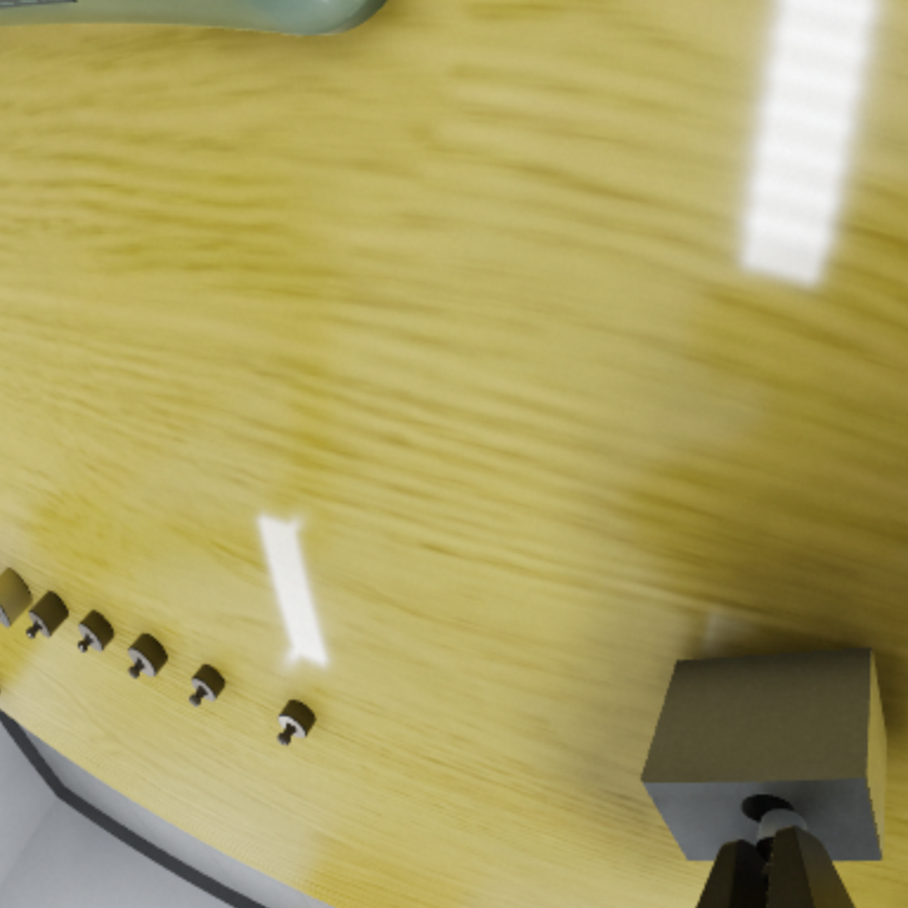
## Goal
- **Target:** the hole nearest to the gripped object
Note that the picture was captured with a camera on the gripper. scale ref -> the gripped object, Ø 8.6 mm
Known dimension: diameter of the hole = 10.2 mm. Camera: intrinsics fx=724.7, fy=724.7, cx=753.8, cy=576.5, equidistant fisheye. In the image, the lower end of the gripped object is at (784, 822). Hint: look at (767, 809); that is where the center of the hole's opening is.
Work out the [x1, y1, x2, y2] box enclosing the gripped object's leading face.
[761, 807, 807, 837]

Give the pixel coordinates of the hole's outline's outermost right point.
(794, 813)

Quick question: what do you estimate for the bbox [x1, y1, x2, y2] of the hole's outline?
[740, 794, 794, 824]

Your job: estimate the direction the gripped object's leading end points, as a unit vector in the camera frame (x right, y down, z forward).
[0.18, -0.50, 0.85]

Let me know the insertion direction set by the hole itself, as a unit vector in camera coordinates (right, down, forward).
[0.14, -0.62, 0.77]

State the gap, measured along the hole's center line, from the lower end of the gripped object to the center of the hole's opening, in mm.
2 mm

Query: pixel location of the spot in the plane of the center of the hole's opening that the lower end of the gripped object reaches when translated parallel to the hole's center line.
(785, 814)

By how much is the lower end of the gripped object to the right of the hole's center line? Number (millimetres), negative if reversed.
3

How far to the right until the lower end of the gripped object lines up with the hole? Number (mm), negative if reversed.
-3

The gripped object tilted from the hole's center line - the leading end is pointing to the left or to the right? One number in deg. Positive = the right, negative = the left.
3

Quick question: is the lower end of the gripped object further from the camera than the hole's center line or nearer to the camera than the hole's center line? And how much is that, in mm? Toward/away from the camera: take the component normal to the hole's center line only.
further, 1 mm

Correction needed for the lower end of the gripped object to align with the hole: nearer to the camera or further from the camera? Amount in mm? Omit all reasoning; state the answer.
nearer, 1 mm
